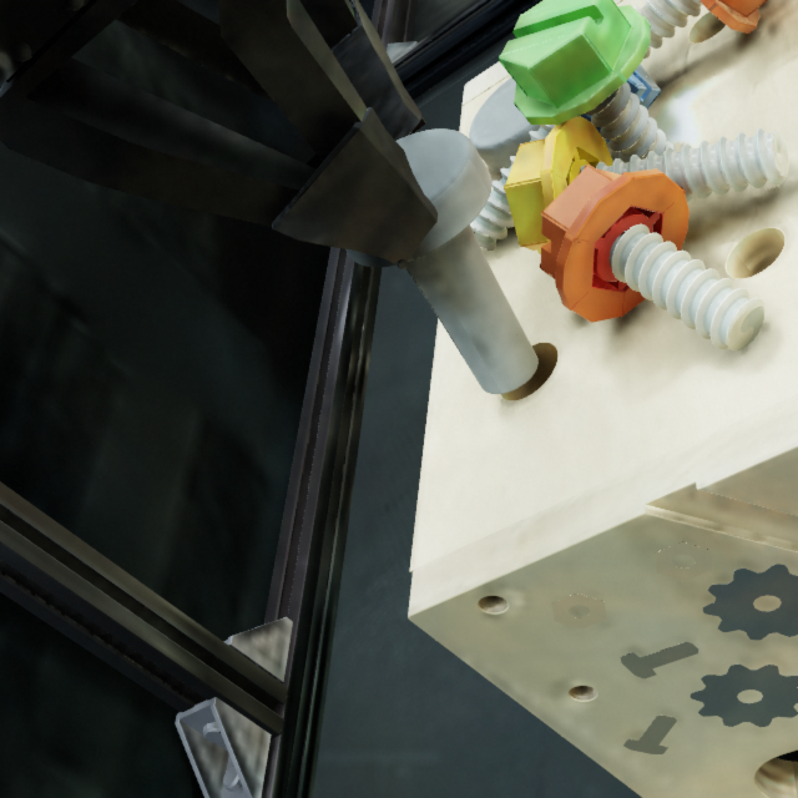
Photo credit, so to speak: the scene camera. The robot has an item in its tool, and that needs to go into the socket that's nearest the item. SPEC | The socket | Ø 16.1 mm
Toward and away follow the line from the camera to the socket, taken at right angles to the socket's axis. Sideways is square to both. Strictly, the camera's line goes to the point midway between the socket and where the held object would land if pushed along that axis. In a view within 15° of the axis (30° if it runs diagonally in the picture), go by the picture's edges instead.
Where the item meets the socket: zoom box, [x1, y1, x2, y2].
[410, 180, 690, 460]
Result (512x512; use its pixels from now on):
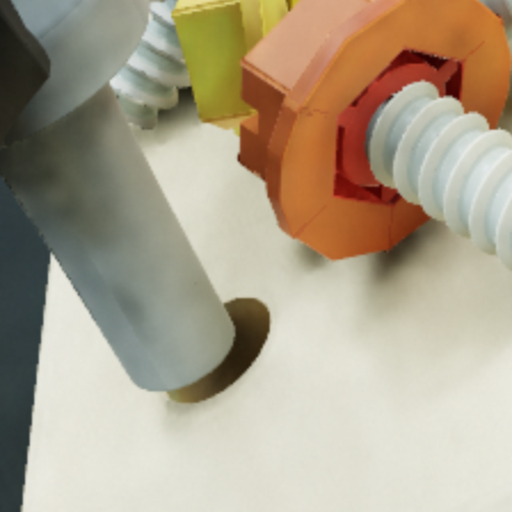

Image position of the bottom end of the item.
(182, 352)

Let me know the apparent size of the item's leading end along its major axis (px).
117

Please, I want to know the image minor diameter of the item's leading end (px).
67

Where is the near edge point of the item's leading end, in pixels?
(205, 377)

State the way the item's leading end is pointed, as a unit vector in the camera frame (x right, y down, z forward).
[0.45, 0.70, 0.56]

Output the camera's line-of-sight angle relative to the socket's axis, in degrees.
58

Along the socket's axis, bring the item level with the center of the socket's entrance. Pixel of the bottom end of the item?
(204, 374)

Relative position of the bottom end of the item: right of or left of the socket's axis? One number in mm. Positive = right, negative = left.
-3

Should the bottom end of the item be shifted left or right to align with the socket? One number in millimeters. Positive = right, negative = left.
3

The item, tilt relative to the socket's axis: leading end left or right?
Left

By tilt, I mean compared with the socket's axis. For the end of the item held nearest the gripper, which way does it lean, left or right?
right

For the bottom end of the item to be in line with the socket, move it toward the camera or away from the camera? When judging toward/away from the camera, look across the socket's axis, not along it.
Away

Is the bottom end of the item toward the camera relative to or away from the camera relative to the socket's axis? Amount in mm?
2 mm toward
